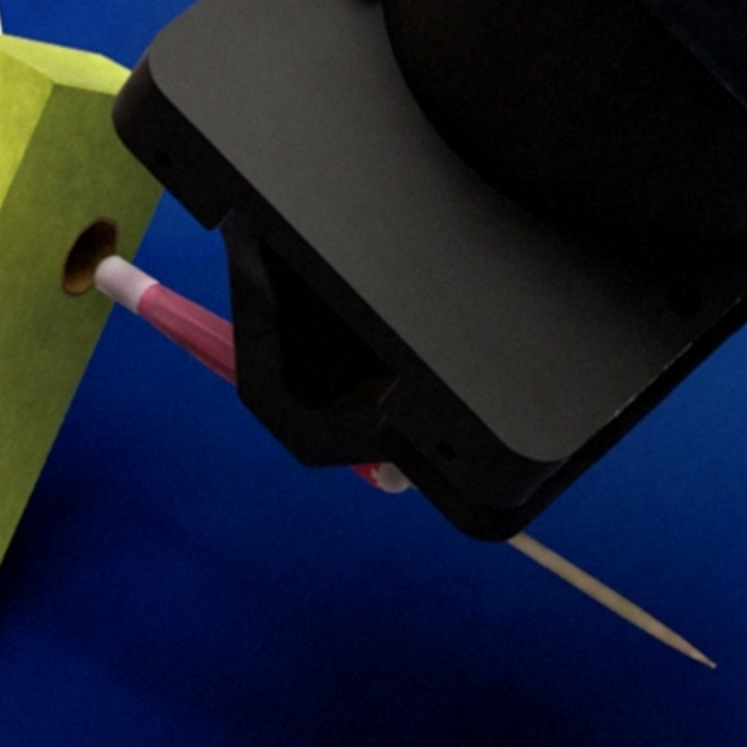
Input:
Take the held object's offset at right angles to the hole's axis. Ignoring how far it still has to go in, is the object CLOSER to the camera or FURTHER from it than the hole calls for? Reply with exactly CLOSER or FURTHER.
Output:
FURTHER
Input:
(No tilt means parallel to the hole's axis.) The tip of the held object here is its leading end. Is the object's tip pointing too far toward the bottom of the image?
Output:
No
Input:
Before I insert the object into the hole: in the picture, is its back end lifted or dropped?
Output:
Dropped
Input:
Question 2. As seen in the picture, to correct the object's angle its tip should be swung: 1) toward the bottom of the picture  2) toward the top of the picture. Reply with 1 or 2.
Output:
1
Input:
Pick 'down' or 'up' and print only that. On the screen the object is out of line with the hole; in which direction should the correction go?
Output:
up
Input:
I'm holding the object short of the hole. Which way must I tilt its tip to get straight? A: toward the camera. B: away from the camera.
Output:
B
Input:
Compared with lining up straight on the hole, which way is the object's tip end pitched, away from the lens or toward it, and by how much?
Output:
Toward the lens, 4°
